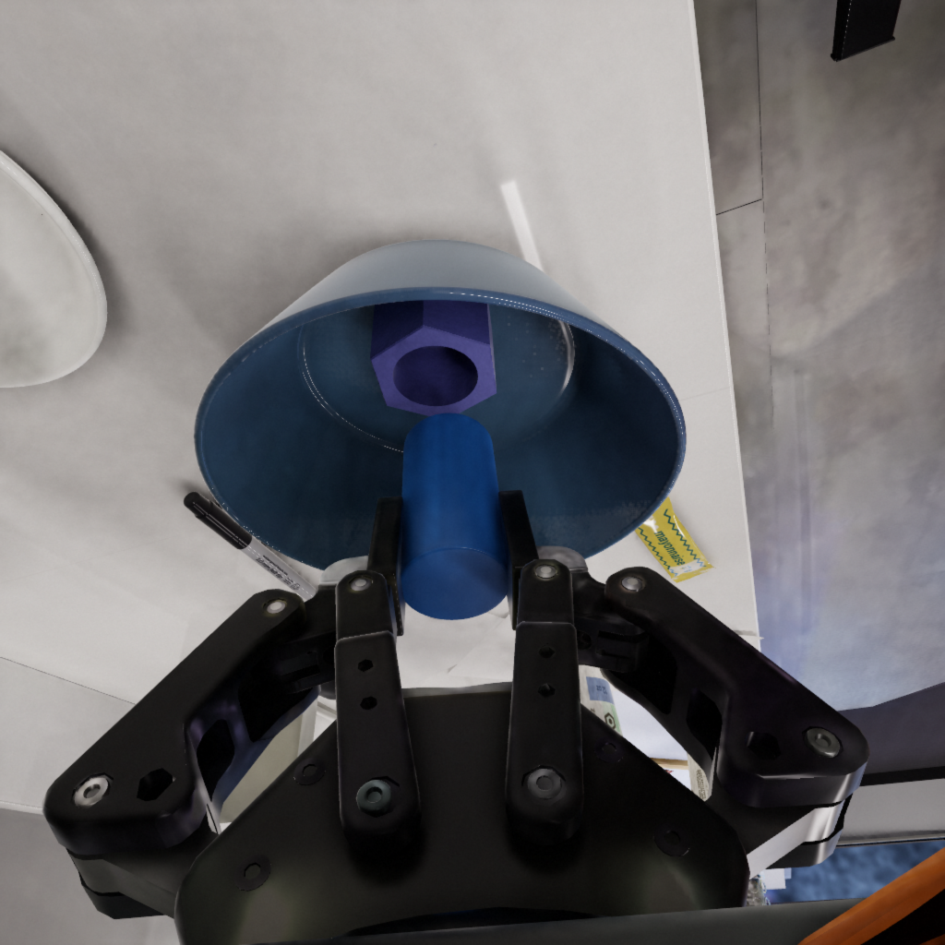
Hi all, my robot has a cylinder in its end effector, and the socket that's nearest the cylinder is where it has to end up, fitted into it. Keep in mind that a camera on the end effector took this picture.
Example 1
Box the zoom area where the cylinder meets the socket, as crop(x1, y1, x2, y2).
crop(220, 220, 670, 670)
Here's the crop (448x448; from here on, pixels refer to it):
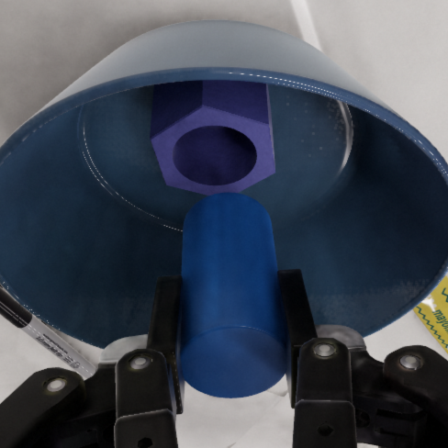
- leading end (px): (227, 228)
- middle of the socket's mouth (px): (214, 157)
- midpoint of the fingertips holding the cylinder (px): (230, 300)
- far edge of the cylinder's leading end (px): (227, 261)
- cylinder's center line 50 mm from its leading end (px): (232, 337)
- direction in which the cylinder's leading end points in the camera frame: [-0.06, -0.64, 0.77]
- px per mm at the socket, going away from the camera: 2.0
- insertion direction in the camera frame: [-0.03, -0.81, 0.59]
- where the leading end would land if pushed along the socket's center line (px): (226, 163)
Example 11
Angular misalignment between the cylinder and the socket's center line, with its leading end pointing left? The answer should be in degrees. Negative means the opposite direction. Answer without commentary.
1.1
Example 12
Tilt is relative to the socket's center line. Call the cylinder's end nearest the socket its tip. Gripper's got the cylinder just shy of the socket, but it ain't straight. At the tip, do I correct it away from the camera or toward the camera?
Toward
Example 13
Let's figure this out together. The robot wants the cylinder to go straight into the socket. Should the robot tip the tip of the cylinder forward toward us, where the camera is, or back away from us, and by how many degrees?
Forward toward us, 14.0 degrees.
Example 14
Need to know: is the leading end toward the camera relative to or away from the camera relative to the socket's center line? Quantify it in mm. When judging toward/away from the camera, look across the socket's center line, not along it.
away, 3.4 mm
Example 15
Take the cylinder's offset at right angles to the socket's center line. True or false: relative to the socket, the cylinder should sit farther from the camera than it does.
False
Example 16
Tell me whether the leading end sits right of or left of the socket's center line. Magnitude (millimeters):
right, 4.3 mm
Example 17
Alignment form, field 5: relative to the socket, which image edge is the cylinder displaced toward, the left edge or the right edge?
Right edge
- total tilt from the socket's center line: 14.1°
